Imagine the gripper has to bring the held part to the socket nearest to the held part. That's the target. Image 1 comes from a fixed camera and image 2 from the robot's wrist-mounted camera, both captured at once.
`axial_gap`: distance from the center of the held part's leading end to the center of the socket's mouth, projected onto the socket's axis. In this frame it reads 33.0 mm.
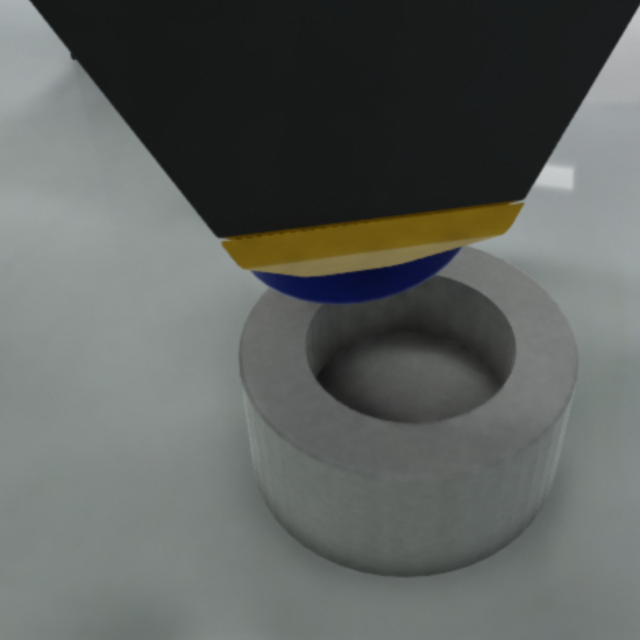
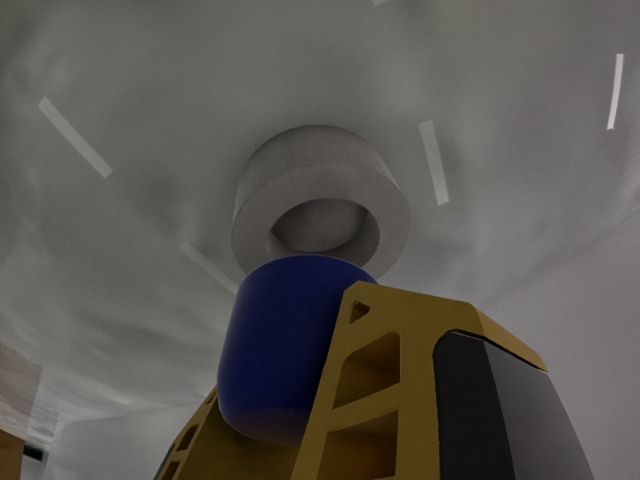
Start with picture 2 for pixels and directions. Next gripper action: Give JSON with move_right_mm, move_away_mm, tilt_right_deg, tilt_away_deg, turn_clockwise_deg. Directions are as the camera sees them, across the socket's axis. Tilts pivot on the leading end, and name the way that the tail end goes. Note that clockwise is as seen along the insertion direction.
{"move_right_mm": 7.8, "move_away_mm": 8.1, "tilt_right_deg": 7, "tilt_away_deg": 6, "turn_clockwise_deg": 0}
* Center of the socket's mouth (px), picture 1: [411, 341]
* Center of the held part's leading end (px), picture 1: [357, 224]
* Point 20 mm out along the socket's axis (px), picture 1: [415, 270]
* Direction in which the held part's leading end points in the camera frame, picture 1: [0.06, 0.68, 0.73]
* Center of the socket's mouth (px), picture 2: [324, 245]
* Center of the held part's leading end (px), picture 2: [310, 306]
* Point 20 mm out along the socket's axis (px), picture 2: [332, 285]
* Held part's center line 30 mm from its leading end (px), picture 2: [307, 401]
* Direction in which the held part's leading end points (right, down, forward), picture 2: [0.01, -0.62, 0.79]
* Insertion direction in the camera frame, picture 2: [-0.13, -0.67, 0.73]
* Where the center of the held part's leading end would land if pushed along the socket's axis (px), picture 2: [301, 233]
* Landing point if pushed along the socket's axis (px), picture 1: [359, 348]
